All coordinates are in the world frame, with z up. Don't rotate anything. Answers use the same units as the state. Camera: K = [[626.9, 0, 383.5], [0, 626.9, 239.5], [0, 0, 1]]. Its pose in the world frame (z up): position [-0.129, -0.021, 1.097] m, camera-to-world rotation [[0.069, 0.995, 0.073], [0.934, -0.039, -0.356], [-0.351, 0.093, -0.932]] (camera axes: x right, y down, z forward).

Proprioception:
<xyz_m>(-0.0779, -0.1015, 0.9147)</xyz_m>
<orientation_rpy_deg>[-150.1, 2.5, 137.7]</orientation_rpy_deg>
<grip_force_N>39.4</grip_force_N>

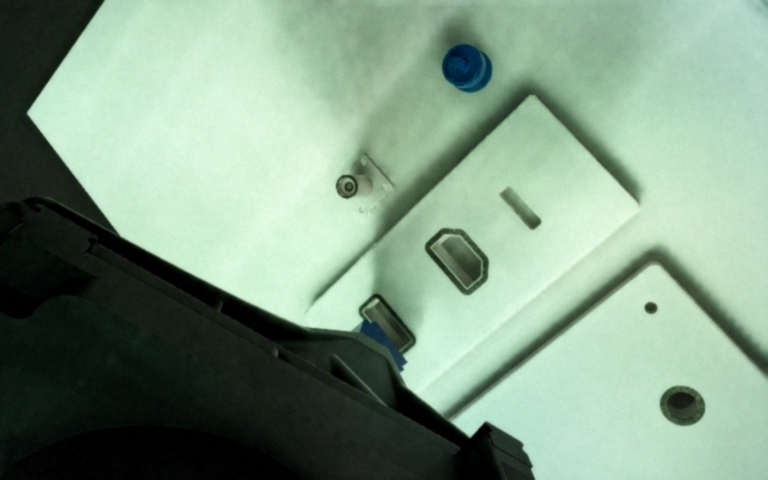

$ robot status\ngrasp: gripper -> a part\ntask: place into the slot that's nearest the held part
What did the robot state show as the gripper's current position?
(-0.0779, -0.1015, 0.9147)
